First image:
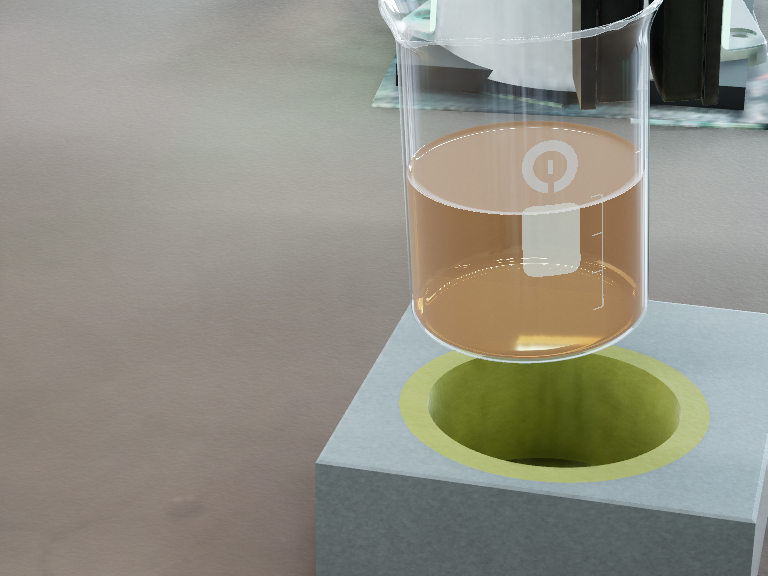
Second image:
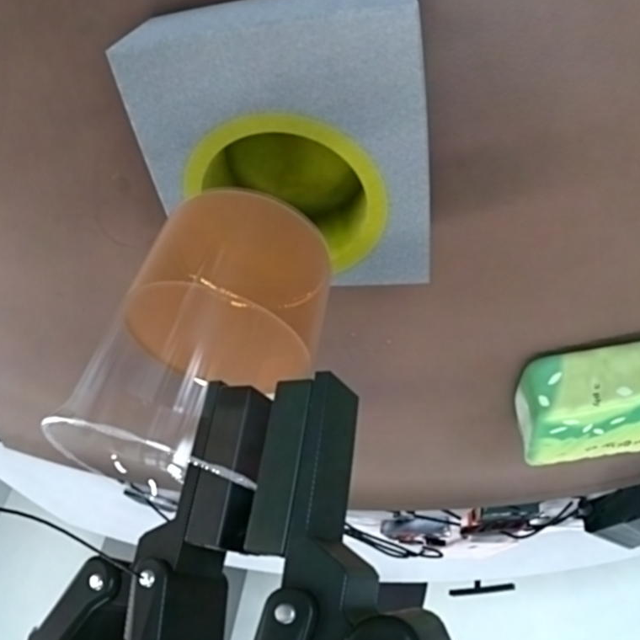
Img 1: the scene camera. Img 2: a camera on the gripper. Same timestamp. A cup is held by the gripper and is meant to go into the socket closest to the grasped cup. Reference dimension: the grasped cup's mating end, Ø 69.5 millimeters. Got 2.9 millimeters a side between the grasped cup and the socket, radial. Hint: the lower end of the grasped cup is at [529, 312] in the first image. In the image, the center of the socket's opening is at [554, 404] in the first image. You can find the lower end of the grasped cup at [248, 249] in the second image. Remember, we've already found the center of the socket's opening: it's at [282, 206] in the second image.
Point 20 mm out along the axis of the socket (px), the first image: [556, 344]
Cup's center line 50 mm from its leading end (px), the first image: [525, 155]
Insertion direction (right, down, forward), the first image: [-0.01, 0.91, 0.42]
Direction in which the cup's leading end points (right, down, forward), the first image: [0.06, 0.89, 0.45]
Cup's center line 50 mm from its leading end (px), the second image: [210, 353]
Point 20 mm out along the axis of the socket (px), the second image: [274, 236]
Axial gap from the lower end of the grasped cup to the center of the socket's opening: 28.9 mm
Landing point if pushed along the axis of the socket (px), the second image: [263, 206]
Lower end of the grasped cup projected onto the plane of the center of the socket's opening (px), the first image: [526, 399]

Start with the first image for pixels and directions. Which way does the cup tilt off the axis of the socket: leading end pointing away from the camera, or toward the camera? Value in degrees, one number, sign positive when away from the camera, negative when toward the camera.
2

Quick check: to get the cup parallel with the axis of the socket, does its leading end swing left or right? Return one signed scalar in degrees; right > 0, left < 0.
-3

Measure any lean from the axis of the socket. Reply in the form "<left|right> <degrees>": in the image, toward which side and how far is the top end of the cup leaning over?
left 3

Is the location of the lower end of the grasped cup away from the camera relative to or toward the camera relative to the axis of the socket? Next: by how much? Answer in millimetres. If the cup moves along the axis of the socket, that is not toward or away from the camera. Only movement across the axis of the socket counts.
Away, 2.3 mm

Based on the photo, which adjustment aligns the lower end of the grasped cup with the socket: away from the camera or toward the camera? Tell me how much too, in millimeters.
Toward, 2.3 mm

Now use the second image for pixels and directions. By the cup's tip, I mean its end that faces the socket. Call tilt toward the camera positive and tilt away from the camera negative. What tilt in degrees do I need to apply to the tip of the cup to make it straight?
-4°
